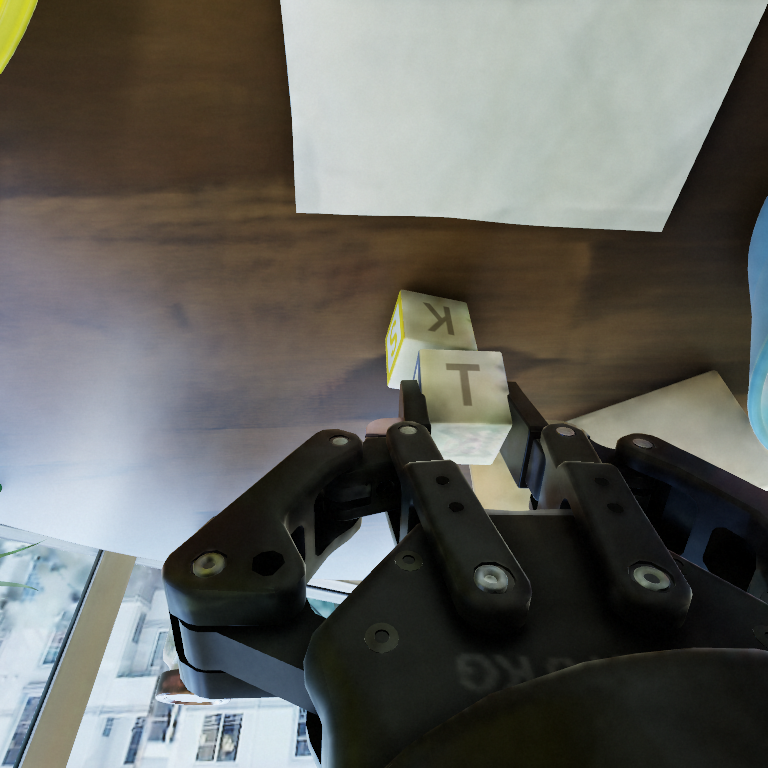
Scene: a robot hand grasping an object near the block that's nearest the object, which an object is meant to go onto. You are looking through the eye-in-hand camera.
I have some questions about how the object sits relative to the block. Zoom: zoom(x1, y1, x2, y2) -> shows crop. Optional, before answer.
zoom(310, 250, 540, 480)
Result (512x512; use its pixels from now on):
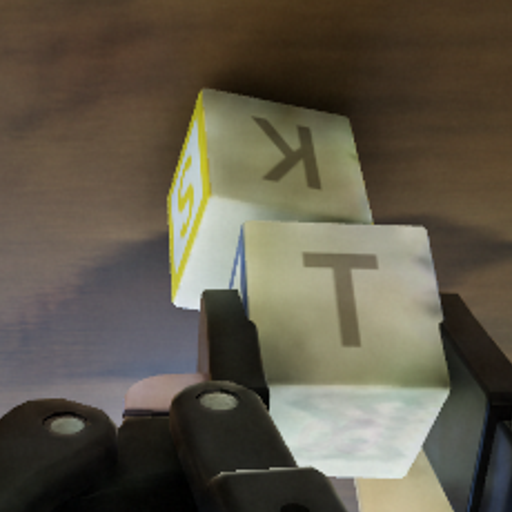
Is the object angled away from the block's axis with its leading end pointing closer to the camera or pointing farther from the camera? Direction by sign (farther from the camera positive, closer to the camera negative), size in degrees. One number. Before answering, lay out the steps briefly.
If it were straight, the object would be seen about 48° from end-on
It's seen about 54° from end-on
Its tail end leans 54 - 48 = 6° farther from the camera, so its leading end points closer to the camera
Final answer: -6
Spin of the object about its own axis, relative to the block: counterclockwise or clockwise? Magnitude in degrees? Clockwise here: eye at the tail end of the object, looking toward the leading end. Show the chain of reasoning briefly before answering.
Across its leading end, its midline runs from [230, 273] to [403, 279]
Matched to the block, that would run from [232, 265] to [399, 287]
So it's rolled about 9° counterclockwise
Final answer: 9° counterclockwise
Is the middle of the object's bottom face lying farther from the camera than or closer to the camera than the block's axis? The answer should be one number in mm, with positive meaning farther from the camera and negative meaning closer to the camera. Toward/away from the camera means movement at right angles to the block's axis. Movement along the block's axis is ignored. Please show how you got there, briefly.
Leading end at [317, 276], block at [269, 268]
Gap along the axis ≈ 5.2 mm
Pushed straight on, it lands at [314, 254]
Its miss has a component of 7.9 px closer to the camera
Scale that way ≈ 3.92 px/mm
Offset = 7.9 / 3.92 = 2.0 mm
Final answer: -2.0
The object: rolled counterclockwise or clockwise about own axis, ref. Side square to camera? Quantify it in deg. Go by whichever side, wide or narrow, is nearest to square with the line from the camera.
15° clockwise
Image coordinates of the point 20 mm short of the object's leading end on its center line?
[328, 377]
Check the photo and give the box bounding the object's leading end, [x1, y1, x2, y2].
[219, 216, 427, 328]
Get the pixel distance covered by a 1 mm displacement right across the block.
5.7
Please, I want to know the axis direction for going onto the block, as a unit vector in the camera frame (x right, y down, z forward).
[-0.01, -0.75, 0.67]
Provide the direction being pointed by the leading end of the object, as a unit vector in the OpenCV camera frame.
[-0.01, -0.81, 0.58]
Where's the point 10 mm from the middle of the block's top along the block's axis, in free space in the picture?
[273, 311]
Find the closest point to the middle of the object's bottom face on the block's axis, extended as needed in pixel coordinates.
[271, 290]
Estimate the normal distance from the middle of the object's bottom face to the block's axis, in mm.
8.3
